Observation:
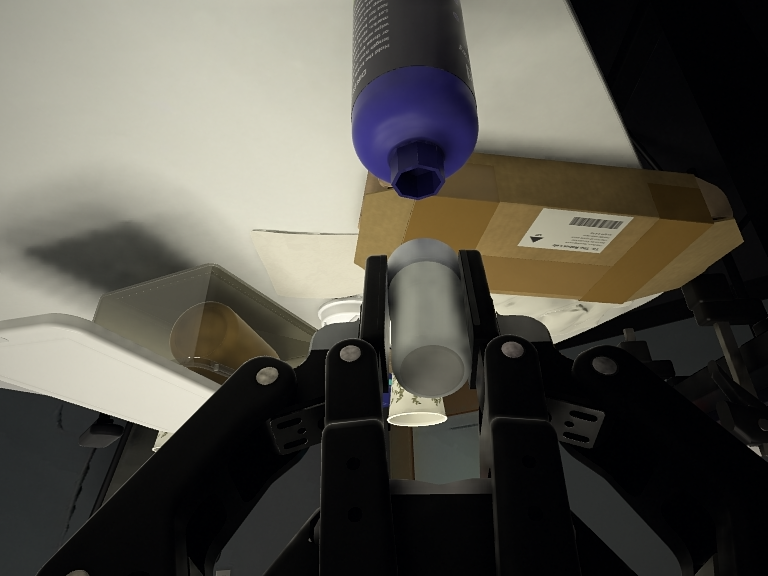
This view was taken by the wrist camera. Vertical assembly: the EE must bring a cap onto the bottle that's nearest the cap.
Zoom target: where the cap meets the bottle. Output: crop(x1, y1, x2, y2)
crop(200, 140, 580, 520)
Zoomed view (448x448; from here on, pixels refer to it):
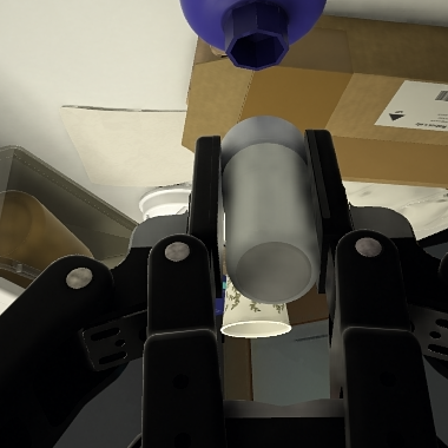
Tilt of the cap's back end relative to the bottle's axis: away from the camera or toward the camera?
toward
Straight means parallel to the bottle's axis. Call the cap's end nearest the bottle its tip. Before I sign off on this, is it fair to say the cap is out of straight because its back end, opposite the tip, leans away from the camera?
No
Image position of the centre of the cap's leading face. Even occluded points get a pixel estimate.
(263, 156)
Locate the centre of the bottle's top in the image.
(257, 51)
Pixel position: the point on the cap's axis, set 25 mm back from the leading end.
(267, 203)
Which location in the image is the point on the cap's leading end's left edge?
(218, 159)
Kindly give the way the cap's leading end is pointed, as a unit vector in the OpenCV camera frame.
[0.03, -0.48, 0.88]
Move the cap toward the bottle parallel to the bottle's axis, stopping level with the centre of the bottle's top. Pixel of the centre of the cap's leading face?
(256, 49)
